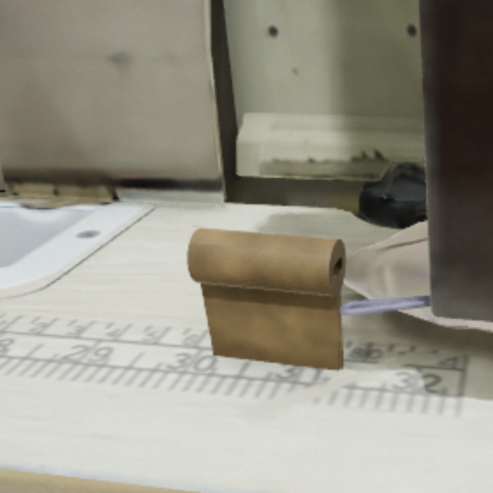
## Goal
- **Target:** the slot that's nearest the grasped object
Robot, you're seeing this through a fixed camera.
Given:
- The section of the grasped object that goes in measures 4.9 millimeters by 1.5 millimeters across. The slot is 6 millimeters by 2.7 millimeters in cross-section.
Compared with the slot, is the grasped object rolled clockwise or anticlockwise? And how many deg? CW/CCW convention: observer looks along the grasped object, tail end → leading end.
Can't tell exactly from this view: somewhere between 17° clockwise and 17° anticlockwise. I'd look again from closer, or from another side.
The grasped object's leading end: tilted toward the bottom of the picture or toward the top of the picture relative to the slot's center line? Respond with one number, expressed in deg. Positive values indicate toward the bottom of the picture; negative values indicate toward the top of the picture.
10
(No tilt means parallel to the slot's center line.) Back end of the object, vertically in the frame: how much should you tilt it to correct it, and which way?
10°, down
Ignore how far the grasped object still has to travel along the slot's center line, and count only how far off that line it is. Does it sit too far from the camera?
No.
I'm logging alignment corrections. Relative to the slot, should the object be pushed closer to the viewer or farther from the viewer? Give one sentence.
It should be pushed farther from the viewer.
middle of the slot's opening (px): x=337, y=267
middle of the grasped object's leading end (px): x=340, y=309
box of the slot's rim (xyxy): [333, 257, 342, 278]
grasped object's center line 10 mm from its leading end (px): x=388, y=305
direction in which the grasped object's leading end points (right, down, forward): [-0.95, 0.08, 0.30]
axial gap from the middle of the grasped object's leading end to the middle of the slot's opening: 2 mm
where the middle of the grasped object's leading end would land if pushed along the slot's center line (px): x=330, y=308
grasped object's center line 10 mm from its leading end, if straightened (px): x=389, y=314
